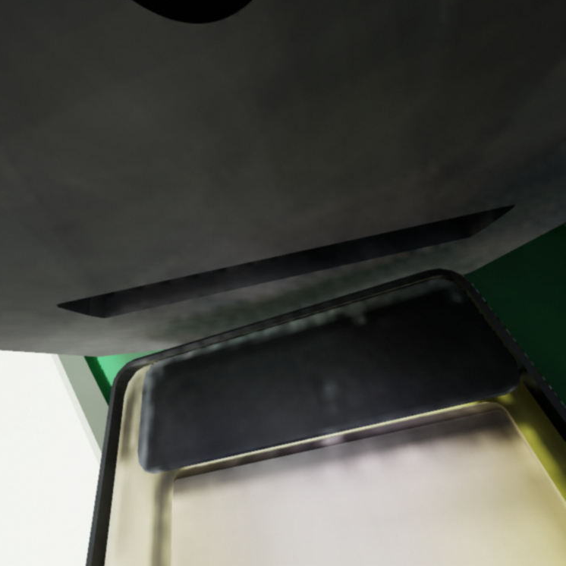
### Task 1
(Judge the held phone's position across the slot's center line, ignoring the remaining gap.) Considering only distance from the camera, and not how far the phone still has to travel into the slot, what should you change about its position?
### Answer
Move it closer to the camera
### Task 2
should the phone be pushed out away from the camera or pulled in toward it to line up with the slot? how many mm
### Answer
pulled in toward the camera, 12.6 mm
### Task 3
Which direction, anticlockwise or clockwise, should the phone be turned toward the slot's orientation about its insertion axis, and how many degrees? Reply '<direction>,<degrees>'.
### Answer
clockwise,11
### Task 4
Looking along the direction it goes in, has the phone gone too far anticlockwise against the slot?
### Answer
Yes
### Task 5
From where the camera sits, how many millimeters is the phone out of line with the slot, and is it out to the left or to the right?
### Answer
7.0 mm, to the left
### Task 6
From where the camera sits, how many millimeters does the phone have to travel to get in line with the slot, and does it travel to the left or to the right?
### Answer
7.0 mm, to the right
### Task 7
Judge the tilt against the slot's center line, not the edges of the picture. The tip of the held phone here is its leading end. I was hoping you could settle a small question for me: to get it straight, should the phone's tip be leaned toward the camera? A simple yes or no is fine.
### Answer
Yes
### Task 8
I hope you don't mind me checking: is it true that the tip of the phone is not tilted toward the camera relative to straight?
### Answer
Yes
